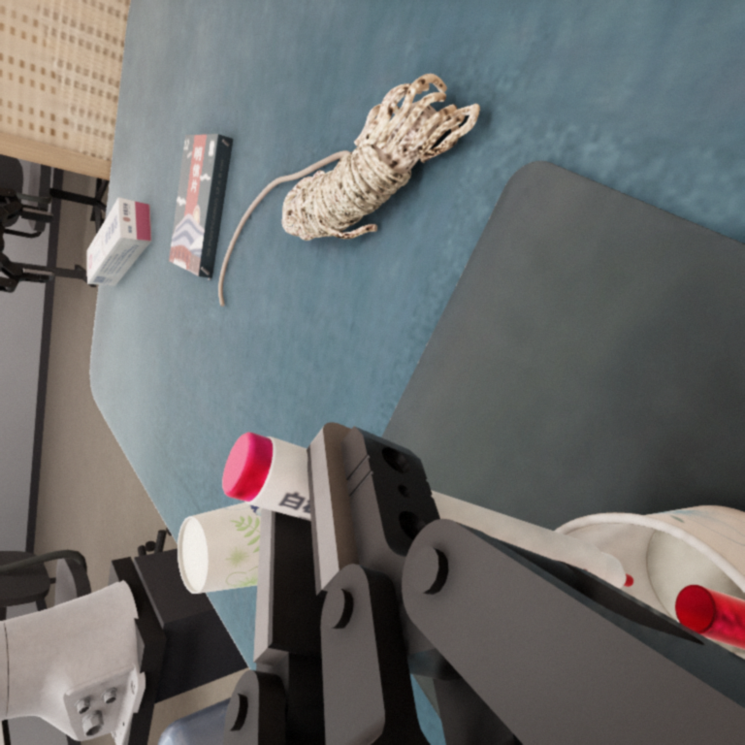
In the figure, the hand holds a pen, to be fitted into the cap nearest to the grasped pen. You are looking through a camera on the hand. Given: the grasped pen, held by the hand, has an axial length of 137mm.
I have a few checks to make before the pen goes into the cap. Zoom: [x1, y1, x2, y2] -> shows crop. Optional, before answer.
[495, 480, 745, 730]
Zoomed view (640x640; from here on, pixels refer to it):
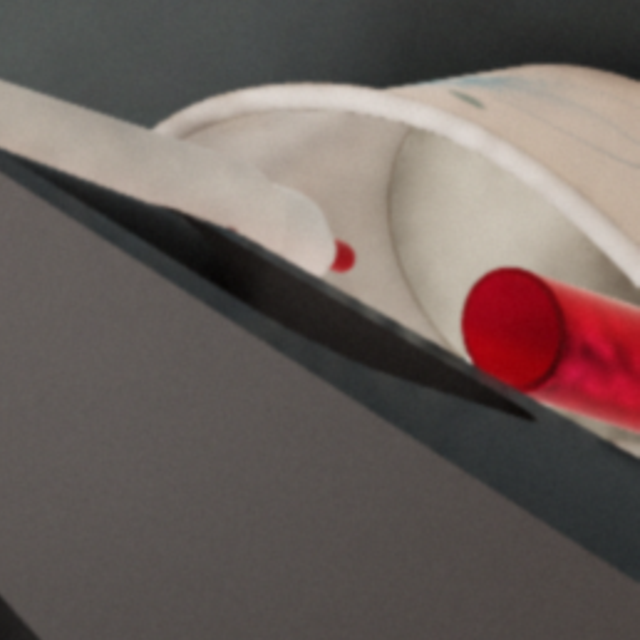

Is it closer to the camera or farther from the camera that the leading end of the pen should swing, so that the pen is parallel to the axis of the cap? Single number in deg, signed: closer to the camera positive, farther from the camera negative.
15.4

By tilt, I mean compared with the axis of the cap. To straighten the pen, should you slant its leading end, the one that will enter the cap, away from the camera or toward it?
toward

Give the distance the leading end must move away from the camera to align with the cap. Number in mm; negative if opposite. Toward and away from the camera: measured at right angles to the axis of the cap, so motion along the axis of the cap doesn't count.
1.7

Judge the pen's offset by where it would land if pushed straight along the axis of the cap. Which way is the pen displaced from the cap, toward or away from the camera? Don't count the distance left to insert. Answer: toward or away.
toward
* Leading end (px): x=345, y=257
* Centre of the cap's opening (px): x=510, y=328
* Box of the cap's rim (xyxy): [466, 274, 558, 384]
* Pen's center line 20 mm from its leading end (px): x=249, y=228
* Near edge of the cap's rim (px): x=558, y=344
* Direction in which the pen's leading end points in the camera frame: [0.80, 0.36, 0.47]
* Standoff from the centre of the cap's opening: 29.4 mm
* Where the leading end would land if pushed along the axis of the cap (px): x=524, y=316
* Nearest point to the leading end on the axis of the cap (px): x=332, y=270
